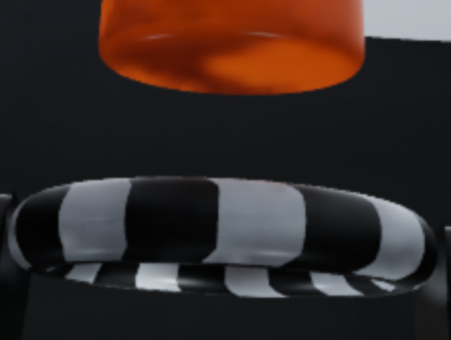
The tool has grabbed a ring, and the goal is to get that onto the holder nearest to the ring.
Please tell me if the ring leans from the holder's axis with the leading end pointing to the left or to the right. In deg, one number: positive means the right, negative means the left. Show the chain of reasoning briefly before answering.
Leading end at (225, 210)
10 mm back along its center line: (221, 281)
If it were straight, that would be at (222, 281)
The difference has a component of 1.1 px to the left
At about 7.03 px/mm, that's 1.1 / 7.03 = 0.2 mm
Its back end leans asin(0.2 / 10) = 1° that way, so its leading end points to the right
Final answer: 1
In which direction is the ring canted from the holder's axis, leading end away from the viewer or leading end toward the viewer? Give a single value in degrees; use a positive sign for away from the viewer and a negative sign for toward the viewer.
5
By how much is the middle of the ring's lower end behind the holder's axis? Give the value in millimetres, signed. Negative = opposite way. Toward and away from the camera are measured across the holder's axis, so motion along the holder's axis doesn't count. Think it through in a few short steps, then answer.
Leading end at (225, 210), holder at (230, 74)
Gap along the axis ≈ 20.4 mm
Pushed straight on, it lands at (230, 73)
Its miss has a component of 0.3 px toward the viewer
Scale that way ≈ 1.47 px/mm
Offset = 0.3 / 1.47 = 0.2 mm
Final answer: -0.2
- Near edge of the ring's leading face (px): (227, 171)
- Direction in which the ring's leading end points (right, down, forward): [0.06, -0.93, 0.35]
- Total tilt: 5°
